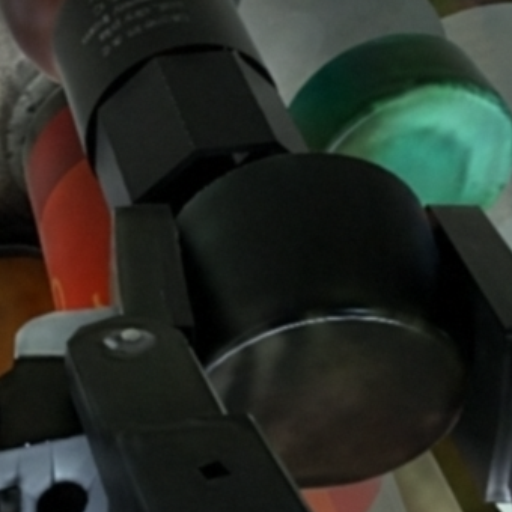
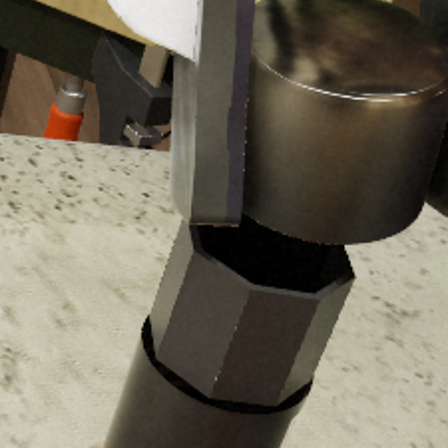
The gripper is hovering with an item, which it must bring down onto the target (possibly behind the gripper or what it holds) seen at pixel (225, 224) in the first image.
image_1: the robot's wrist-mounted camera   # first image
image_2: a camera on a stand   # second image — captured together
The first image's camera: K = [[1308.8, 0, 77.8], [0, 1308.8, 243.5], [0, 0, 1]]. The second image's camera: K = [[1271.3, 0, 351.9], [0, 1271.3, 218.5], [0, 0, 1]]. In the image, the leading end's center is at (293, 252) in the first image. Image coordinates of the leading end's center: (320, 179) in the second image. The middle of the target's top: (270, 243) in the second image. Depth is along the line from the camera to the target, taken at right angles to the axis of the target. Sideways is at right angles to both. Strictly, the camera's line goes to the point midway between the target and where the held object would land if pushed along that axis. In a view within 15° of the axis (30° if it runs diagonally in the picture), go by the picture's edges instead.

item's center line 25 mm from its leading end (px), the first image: (325, 405)
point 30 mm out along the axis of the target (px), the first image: (295, 386)
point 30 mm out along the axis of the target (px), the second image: (333, 80)
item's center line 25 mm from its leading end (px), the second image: (350, 41)
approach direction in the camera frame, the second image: [-0.34, 0.81, 0.48]
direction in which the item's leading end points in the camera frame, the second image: [-0.19, 0.80, 0.57]
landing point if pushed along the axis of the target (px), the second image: (298, 235)
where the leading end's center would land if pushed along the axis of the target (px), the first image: (268, 198)
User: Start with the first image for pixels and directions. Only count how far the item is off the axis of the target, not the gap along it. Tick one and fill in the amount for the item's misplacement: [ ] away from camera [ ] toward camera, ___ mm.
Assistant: Toward camera, 1.2 mm
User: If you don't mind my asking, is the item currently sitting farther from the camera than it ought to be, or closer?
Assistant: closer
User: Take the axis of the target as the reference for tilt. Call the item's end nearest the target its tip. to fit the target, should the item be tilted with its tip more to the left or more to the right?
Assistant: left
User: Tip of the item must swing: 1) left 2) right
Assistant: 1
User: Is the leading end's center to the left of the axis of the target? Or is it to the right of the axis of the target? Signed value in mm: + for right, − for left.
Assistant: 6.6
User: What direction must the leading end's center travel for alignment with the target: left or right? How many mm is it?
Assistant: left, 6.6 mm
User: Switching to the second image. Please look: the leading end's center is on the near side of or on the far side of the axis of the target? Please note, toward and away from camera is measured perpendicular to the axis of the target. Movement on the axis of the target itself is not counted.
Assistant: far side
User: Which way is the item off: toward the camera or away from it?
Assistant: Away from the camera, 5.6 mm.
